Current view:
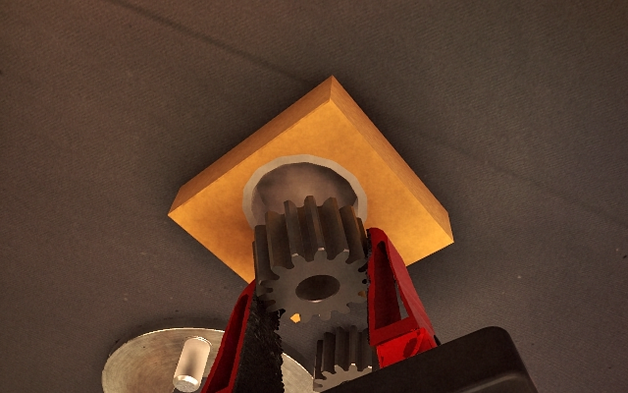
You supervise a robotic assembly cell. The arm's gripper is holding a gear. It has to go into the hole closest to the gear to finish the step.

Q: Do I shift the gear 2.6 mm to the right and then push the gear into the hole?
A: Not yet. That move goes the wrong way. Tilt the gear's rear end 13 degrees to the left and 7 degrees nearer to the camera, pivoting on its leading end. Move the gear 2.6 mm to the left. Then slide it straight in.
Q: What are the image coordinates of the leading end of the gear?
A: [307, 235]
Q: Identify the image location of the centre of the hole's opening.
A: [304, 208]
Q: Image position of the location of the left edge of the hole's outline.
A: [250, 200]
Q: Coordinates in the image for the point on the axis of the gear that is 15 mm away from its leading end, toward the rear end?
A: [313, 265]
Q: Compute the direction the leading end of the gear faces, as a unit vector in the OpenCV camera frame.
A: [-0.15, -0.69, 0.71]
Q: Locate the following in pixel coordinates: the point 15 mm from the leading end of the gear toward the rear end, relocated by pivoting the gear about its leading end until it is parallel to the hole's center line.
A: [304, 262]
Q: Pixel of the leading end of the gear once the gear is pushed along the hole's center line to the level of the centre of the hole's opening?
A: [311, 208]
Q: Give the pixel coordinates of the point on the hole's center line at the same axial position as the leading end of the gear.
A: [300, 234]
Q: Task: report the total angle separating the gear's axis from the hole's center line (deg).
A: 15 degrees
